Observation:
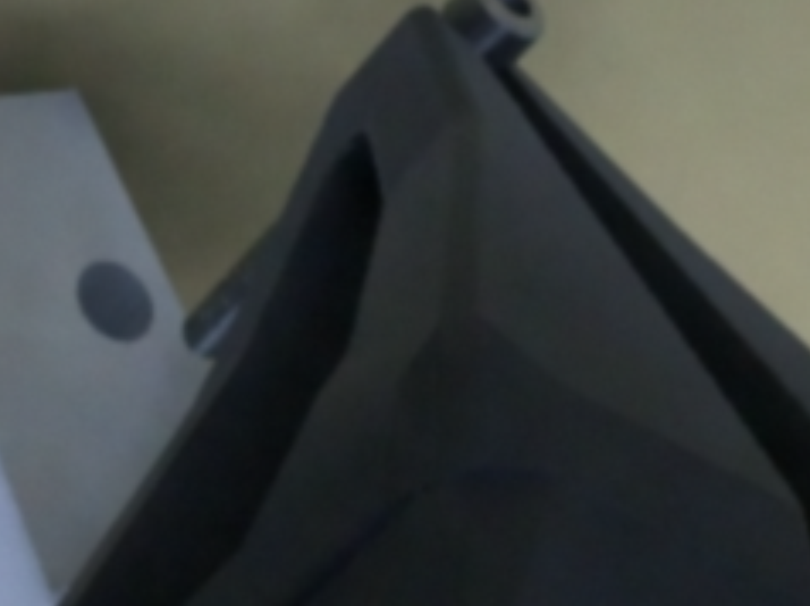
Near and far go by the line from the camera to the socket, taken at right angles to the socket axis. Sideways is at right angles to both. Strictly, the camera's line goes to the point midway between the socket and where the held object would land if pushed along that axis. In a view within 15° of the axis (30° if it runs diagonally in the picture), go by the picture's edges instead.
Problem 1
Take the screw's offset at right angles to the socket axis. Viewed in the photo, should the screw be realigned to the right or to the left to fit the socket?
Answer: Left

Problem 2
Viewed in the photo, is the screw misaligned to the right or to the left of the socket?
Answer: Right

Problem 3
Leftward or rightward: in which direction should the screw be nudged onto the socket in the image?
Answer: Leftward

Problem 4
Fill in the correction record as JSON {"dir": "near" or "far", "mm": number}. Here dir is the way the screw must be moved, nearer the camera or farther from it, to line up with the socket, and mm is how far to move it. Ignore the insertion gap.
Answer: {"dir": "far", "mm": 3}

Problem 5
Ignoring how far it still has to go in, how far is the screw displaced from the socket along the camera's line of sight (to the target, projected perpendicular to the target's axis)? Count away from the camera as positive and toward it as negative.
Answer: -3 mm
